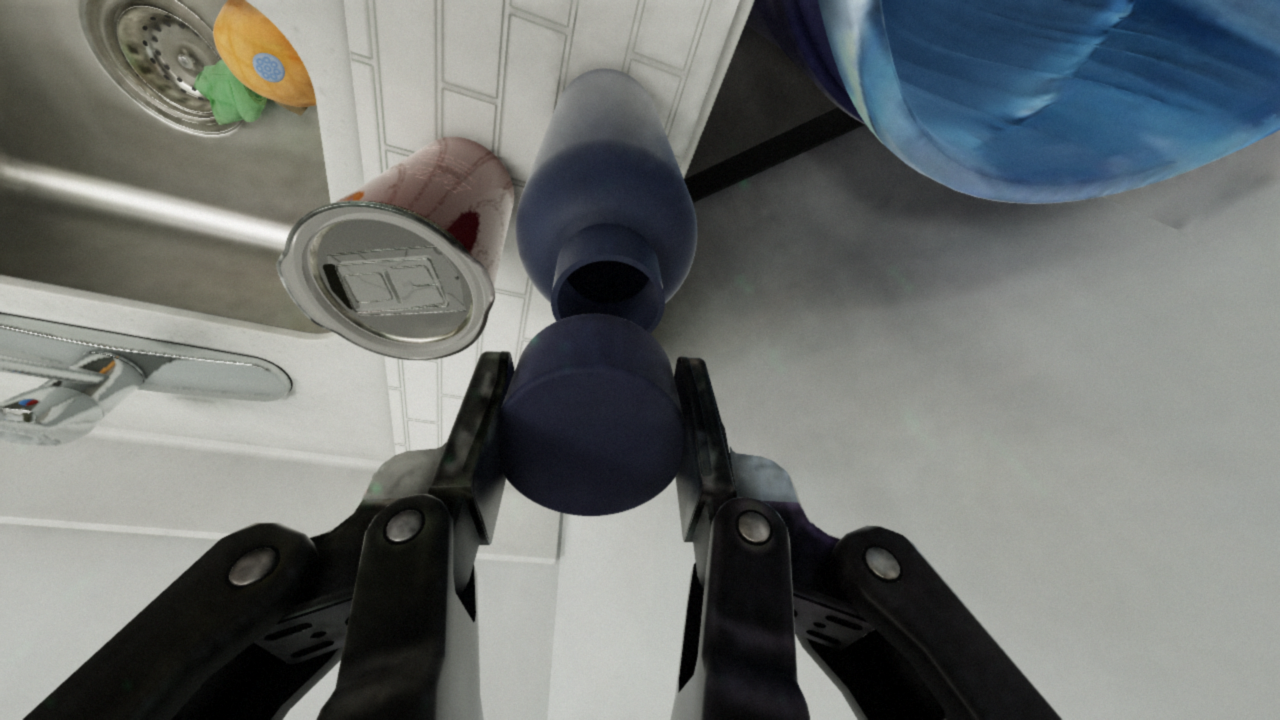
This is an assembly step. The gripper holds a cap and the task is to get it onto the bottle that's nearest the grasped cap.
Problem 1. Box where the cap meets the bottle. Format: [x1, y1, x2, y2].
[370, 230, 740, 600]
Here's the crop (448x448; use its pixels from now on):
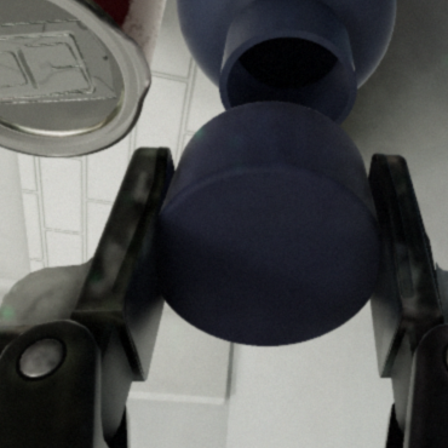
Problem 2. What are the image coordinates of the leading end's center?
(273, 186)
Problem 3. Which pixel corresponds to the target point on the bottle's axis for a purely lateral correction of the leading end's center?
(289, 171)
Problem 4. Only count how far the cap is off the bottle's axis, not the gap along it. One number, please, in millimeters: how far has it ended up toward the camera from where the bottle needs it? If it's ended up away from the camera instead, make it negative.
-5 mm
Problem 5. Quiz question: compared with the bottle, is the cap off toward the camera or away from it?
Away from it
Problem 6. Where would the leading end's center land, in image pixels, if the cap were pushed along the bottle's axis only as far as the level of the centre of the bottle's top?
(275, 106)
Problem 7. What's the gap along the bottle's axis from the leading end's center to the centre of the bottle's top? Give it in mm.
30 mm
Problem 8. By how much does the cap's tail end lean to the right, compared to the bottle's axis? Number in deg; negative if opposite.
-1
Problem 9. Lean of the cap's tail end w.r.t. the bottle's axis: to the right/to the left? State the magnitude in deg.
1° left
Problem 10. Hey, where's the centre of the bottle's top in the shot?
(288, 92)
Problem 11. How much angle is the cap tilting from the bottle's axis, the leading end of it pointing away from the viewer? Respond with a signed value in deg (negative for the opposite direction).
13
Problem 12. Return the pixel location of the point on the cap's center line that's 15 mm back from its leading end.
(270, 226)
